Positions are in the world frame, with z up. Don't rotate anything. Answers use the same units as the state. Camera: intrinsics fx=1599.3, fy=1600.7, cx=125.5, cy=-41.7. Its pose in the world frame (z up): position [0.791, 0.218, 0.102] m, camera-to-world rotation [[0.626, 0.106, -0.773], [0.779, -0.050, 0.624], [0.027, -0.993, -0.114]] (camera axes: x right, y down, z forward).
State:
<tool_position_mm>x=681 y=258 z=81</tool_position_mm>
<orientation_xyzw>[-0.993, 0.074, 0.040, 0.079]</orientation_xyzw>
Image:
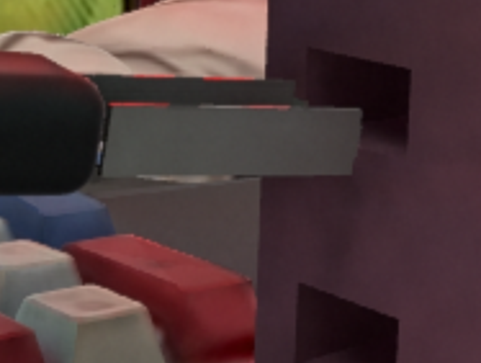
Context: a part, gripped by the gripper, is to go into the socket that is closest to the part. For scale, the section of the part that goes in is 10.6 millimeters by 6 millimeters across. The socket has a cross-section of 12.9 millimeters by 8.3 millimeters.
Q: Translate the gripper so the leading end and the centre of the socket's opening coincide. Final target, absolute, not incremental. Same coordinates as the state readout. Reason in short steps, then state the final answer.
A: Now at x=681 y=258 z=81
Move by x=2 y=2 z=2
x: 681 + 2 = 683
y: 258 + 2 = 260
z: 81 + 2 = 83
=> x=683 y=260 z=83
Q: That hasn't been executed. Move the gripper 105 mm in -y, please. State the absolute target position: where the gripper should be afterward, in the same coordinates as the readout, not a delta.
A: x=681 y=153 z=81
